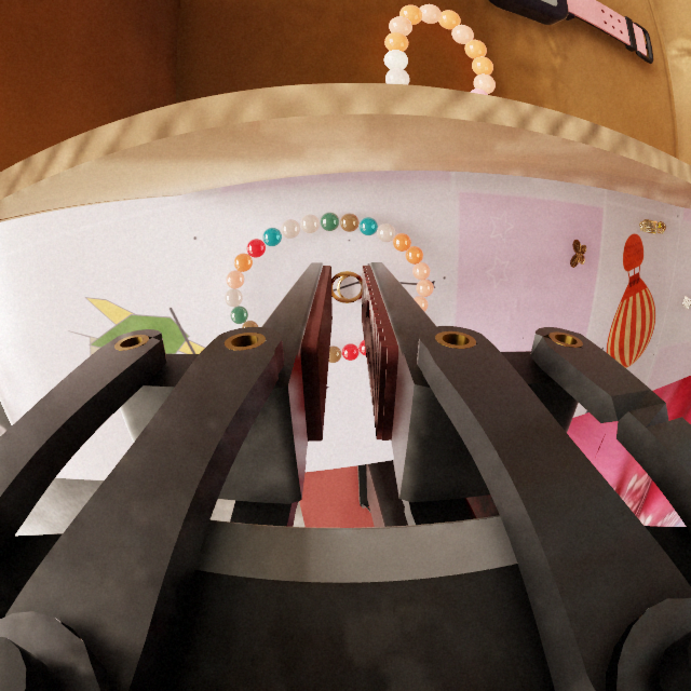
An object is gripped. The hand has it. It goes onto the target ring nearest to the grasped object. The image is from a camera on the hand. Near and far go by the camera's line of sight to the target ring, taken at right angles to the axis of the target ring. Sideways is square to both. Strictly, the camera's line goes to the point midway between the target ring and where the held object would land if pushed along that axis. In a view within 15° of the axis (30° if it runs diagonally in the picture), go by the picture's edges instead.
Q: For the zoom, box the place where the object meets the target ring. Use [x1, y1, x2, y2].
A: [280, 230, 390, 340]
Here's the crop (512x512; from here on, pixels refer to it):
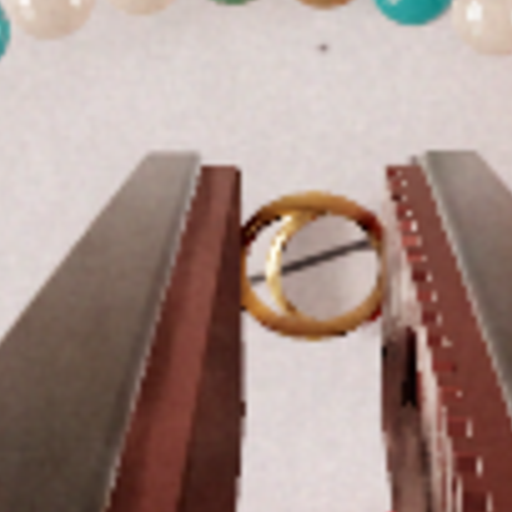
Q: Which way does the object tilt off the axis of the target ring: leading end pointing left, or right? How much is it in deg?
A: Can't tell exactly from this view: probably between 10° left and 19° right. A closer look or another angle would help.
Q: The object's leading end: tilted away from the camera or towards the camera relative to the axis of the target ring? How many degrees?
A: Can't tell exactly from this view: probably between 31° towards and 1° towards. A closer look or another angle would help.
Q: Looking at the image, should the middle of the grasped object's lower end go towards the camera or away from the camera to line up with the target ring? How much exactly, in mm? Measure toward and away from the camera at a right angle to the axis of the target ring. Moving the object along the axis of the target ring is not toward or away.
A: away, 7.6 mm
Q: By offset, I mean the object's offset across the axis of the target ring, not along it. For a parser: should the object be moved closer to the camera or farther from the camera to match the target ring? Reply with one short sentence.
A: It should be moved farther from the camera.
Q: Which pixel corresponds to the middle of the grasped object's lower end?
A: (317, 258)
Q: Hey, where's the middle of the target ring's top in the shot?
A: (332, 267)
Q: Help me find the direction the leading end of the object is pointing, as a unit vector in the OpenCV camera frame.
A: [-0.01, -0.63, 0.78]
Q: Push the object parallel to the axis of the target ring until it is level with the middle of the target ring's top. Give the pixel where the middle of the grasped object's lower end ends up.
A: (284, 202)
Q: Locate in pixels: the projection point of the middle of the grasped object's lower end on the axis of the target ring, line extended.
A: (372, 333)
